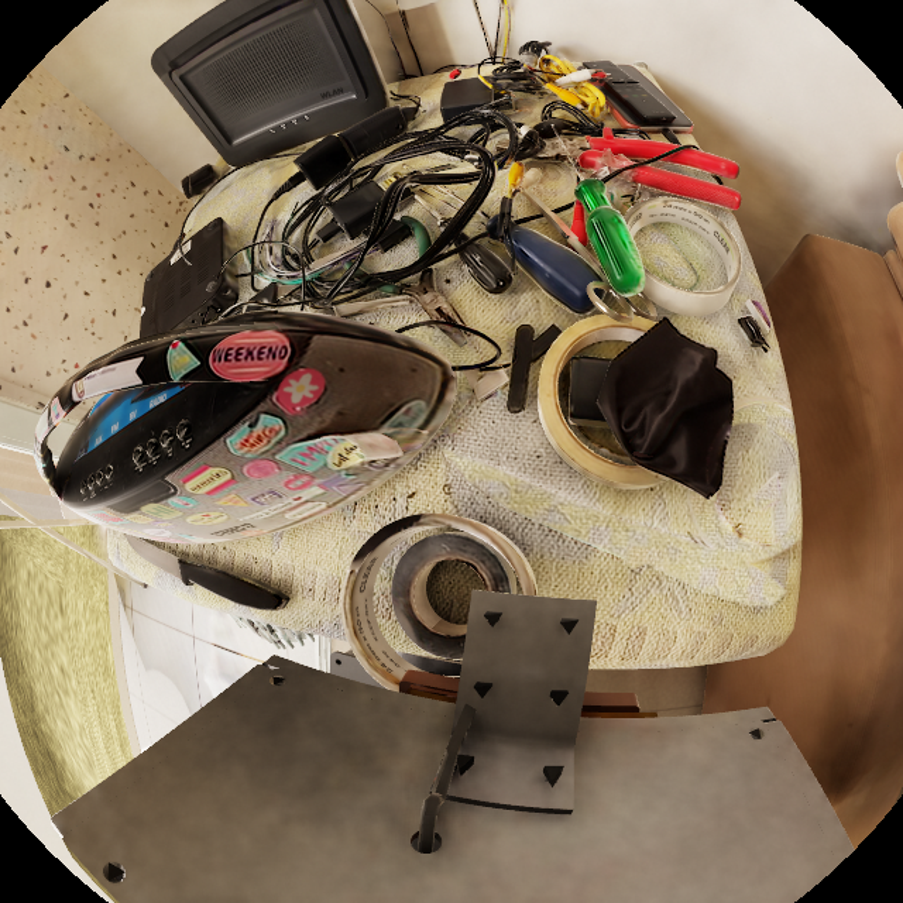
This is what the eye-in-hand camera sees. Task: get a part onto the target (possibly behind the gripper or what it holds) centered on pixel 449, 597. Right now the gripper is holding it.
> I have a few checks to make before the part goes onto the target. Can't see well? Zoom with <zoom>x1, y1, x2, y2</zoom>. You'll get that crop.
<zoom>340, 480, 610, 750</zoom>
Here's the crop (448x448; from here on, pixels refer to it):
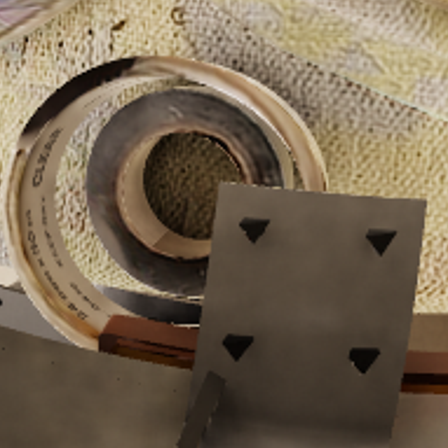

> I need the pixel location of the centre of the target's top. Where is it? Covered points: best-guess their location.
(182, 195)

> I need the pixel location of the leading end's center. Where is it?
(177, 202)

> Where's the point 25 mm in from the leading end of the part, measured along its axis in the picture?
(157, 214)

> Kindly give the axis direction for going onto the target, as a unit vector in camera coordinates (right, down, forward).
[0.22, 0.19, 0.96]

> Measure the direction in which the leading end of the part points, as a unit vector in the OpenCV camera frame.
[0.21, 0.24, 0.95]

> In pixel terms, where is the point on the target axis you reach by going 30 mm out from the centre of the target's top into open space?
(157, 213)

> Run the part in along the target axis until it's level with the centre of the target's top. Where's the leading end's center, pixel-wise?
(183, 197)

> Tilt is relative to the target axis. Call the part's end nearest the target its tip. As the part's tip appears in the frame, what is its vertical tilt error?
Tip tilted down

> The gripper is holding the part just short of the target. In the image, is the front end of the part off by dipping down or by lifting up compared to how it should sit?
down
